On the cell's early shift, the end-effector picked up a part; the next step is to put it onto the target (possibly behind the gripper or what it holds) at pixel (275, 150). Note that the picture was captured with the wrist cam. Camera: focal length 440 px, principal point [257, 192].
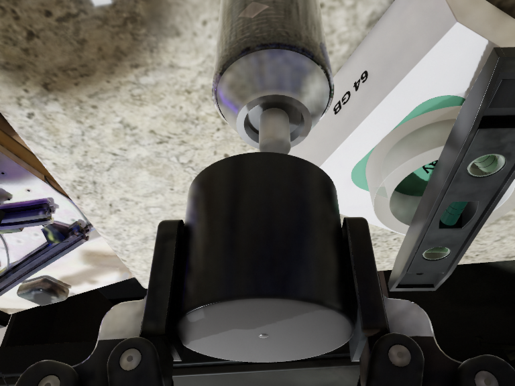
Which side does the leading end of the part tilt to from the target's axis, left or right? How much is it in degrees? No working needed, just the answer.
0°

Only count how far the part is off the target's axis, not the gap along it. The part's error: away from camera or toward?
Away from the camera.

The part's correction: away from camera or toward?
Toward the camera.

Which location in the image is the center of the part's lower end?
[262, 201]

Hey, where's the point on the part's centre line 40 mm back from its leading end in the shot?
[263, 312]

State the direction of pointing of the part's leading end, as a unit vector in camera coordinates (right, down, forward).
[0.00, -0.79, 0.61]

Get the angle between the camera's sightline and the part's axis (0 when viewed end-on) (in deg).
53°

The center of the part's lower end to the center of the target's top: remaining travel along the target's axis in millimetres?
23 mm

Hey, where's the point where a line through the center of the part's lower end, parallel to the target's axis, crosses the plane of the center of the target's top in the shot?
[261, 153]
